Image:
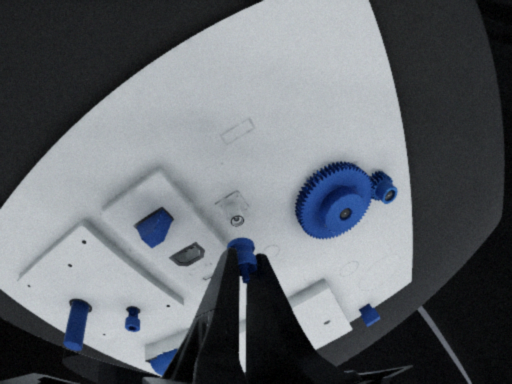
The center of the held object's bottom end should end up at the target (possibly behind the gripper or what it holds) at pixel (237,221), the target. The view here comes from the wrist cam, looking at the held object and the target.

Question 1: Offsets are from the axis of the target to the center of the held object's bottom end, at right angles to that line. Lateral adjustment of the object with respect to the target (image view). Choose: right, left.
Right
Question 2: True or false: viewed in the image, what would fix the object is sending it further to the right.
True
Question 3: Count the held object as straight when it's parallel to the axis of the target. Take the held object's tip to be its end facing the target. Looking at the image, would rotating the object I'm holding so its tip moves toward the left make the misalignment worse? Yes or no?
No
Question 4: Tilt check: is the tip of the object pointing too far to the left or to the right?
right
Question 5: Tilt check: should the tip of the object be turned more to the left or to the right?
left
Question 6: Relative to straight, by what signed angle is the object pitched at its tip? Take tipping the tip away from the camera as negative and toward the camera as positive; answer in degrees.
+8°
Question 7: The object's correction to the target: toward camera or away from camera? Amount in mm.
Away from camera, 2.0 mm.
